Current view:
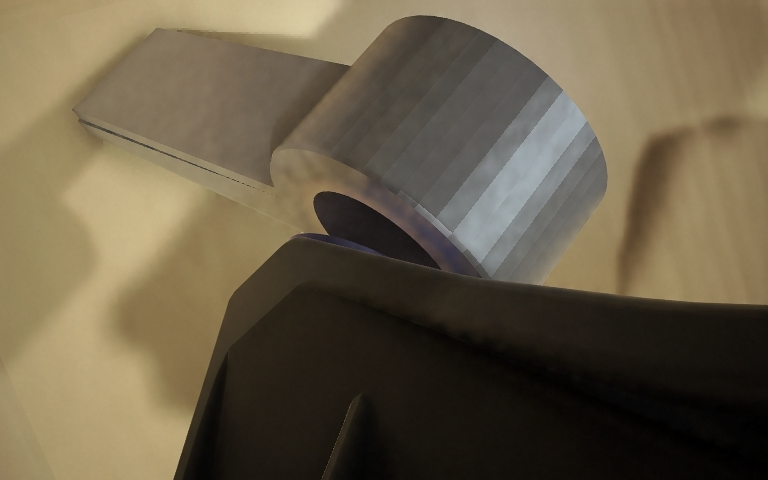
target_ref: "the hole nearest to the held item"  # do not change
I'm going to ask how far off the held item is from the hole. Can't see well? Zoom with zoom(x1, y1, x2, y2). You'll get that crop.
zoom(260, 160, 550, 450)
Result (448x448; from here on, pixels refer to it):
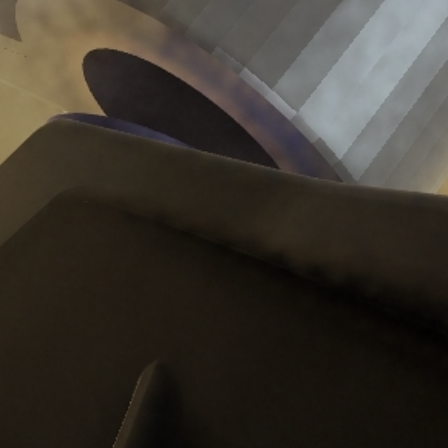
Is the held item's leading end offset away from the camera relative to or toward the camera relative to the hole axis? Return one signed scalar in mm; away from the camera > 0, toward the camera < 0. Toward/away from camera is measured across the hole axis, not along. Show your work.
Leading end at [156, 174], hole at [188, 142]
Gap along the axis ≈ 4.4 mm
Pushed straight in, it lands at [191, 130]
Its miss has a component of 11.6 px toward the camera
Scale that way ≈ 4.27 px/mm
Offset = 11.6 / 4.27 = 2.7 mm
So: -2.7
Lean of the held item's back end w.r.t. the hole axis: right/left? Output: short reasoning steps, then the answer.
Leading end at [156, 174]
10 mm back along its center line: [102, 298]
If it were straight, that would be at [70, 280]
The difference has a component of 36.7 px right
At about 14.17 px/mm, that's 36.7 / 14.17 = 2.6 mm
Its back end leans asin(2.6 / 10) = 15° that way, so its leading end points left
So: right
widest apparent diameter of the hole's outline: 270 px
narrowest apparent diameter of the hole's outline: 86 px
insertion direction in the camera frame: [0.59, -0.73, 0.33]
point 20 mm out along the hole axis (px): [21, 350]
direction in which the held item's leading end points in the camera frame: [0.37, -0.86, 0.35]
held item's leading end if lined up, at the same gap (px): [153, 186]
